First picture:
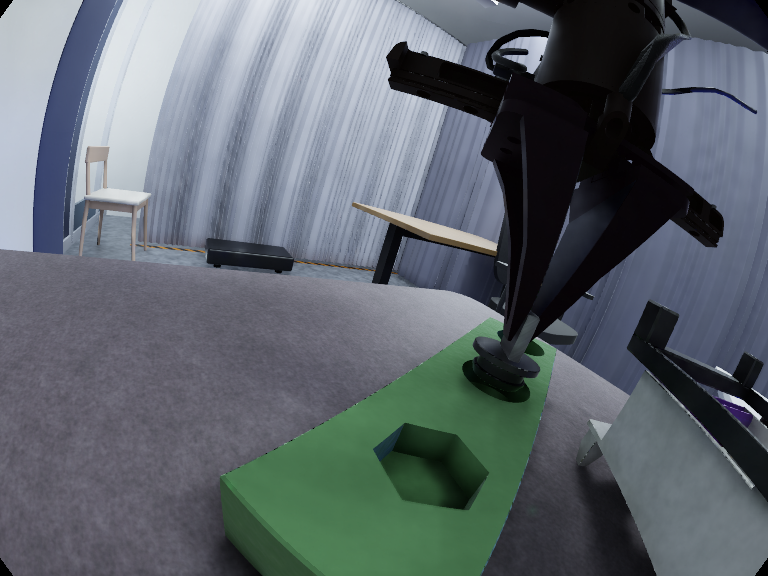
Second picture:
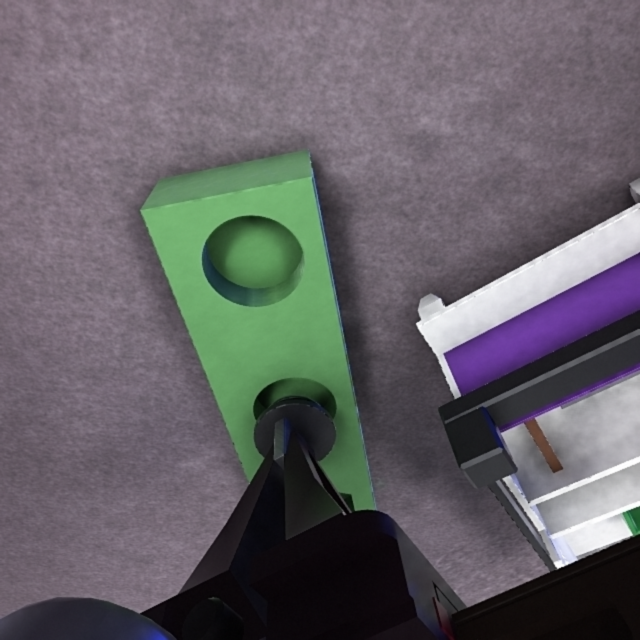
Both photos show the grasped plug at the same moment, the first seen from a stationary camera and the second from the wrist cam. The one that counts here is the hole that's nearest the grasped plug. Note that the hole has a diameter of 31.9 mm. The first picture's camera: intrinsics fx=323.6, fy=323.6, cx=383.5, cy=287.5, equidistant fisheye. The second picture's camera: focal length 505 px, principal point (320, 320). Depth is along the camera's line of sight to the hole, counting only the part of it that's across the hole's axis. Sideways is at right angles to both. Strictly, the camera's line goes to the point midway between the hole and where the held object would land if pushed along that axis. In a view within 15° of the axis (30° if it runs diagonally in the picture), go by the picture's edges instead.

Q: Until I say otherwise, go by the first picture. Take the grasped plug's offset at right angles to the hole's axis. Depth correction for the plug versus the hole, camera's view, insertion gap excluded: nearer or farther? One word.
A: farther
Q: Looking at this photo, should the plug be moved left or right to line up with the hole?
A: It should be moved right.
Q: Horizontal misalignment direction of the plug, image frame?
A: left
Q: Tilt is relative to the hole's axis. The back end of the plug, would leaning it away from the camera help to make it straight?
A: No
